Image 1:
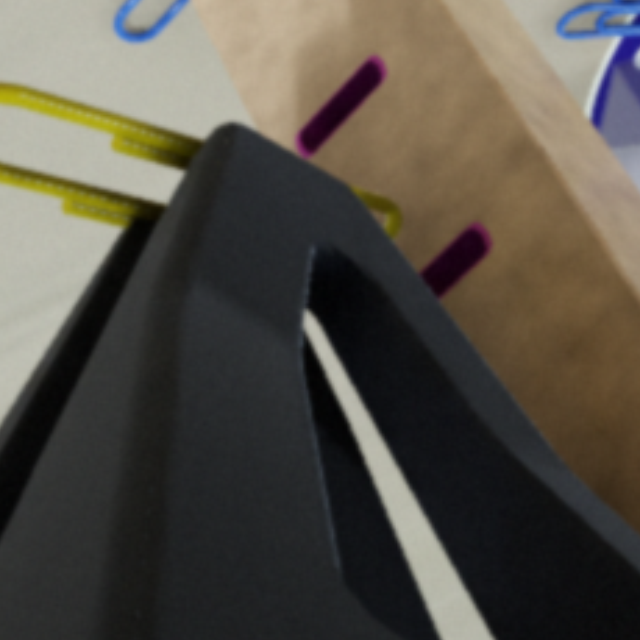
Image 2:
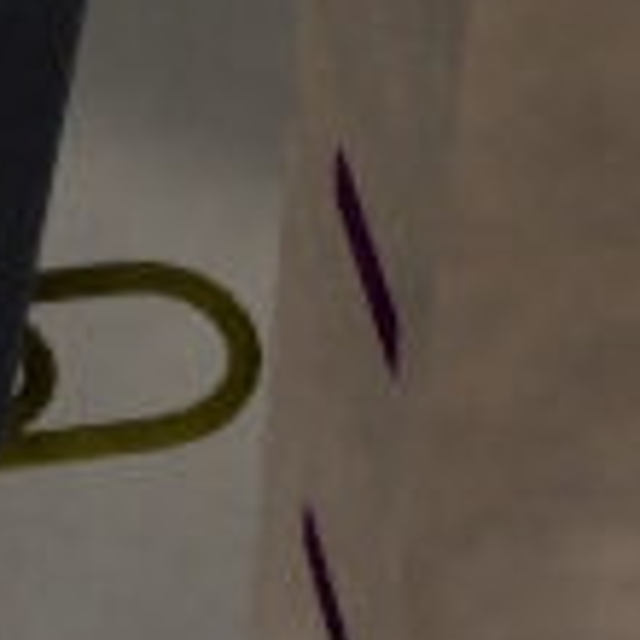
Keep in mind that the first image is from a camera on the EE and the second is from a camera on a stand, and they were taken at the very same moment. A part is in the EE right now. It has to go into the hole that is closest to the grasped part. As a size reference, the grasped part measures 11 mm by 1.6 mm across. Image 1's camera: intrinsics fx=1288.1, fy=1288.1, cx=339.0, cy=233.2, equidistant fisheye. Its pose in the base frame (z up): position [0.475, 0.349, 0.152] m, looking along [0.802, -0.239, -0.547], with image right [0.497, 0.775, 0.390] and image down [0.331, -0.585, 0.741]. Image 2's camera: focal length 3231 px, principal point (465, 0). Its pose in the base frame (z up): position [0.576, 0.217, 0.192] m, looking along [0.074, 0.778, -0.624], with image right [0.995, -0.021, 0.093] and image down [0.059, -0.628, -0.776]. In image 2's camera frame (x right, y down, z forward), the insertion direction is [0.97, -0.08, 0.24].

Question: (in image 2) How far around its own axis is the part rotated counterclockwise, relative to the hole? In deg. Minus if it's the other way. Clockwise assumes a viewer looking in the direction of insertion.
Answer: -4
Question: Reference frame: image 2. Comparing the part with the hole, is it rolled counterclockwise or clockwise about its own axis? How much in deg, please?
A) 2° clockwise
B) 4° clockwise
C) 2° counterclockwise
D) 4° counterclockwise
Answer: B
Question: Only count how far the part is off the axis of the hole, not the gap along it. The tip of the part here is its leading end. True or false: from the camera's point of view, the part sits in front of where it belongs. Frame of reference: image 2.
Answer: False
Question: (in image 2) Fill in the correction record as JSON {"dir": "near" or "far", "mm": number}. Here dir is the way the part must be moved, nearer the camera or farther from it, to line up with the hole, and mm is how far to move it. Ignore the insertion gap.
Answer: {"dir": "near", "mm": 2.3}
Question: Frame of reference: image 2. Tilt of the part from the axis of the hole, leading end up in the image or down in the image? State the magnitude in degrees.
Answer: Up, 1°
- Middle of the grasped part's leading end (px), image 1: (385, 243)
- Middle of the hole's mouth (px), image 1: (437, 278)
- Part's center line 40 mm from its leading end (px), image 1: (46, 154)
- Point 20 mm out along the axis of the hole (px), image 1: (298, 239)
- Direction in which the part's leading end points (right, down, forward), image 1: [0.67, 0.18, 0.72]
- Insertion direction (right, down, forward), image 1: [0.66, 0.19, 0.73]
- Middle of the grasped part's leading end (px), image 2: (258, 339)
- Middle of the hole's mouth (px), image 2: (365, 257)
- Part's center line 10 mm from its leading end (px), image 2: (41, 365)
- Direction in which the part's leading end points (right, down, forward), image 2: [0.96, -0.09, 0.26]
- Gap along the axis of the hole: 4.9 mm
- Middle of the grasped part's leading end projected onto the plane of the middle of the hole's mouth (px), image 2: (362, 328)
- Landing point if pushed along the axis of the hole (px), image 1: (416, 253)
